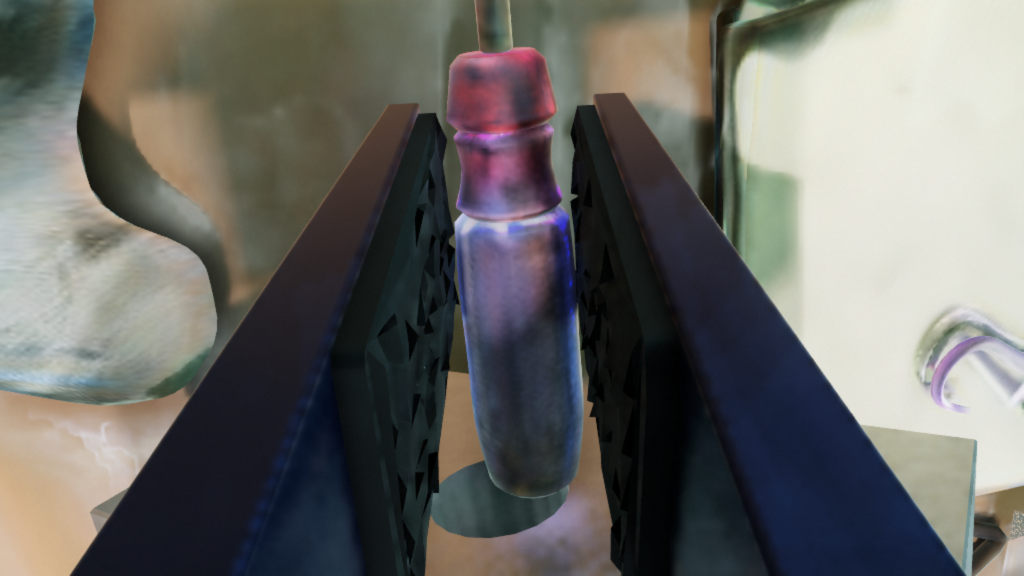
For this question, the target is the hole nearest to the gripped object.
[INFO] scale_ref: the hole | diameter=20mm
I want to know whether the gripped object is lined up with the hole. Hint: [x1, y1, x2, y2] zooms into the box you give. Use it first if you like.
[220, 36, 760, 576]
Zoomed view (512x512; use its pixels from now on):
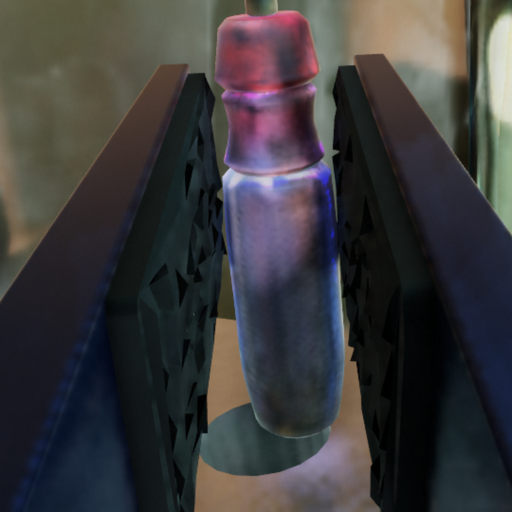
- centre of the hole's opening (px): (264, 434)
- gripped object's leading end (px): (298, 417)
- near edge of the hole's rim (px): (268, 474)
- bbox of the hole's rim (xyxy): [198, 398, 330, 475]
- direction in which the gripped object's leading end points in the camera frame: [0.09, 0.92, 0.38]
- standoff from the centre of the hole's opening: 3.1 mm
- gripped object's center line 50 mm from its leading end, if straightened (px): (244, 72)
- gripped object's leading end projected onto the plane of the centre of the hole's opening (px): (300, 435)
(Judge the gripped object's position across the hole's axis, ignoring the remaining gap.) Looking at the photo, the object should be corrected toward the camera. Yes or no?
No
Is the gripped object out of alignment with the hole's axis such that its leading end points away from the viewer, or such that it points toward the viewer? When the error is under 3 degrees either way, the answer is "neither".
away
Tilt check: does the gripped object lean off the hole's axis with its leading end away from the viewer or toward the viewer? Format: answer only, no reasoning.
away
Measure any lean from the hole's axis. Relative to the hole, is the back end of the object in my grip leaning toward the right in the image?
Yes
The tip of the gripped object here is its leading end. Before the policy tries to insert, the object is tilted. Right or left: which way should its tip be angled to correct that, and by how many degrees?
Right, 3 degrees
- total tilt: 5 degrees
